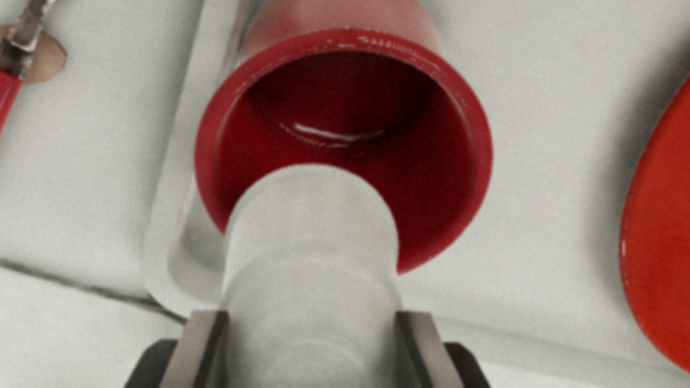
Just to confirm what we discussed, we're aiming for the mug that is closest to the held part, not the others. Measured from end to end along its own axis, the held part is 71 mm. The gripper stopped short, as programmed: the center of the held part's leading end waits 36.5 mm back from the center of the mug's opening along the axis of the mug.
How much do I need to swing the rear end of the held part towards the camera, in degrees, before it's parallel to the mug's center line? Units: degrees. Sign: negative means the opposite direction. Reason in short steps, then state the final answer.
If it were straight, the held part would be seen about 38° from end-on
It's seen about 21° from end-on
Its rear end leans 38 - 21 = 17° towards the camera, so its leading end points away from the camera
So: -17

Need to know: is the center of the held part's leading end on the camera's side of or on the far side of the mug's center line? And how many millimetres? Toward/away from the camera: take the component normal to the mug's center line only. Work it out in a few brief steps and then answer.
Leading end at (311, 246), mug at (342, 172)
Gap along the axis ≈ 36.5 mm
Pushed straight in, it lands at (311, 171)
Its miss has a component of 2.1 px towards the camera
Scale that way ≈ 2.76 px/mm
Offset = 2.1 / 2.76 = 0.8 mm
So: 0.8 mm to the camera's side

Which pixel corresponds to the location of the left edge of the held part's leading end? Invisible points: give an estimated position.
(225, 249)

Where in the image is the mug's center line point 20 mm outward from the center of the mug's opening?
(345, 210)

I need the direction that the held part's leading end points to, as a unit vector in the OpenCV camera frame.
[-0.04, -0.27, 0.96]

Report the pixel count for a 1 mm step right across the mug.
3.3

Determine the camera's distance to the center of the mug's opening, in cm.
23.4 cm
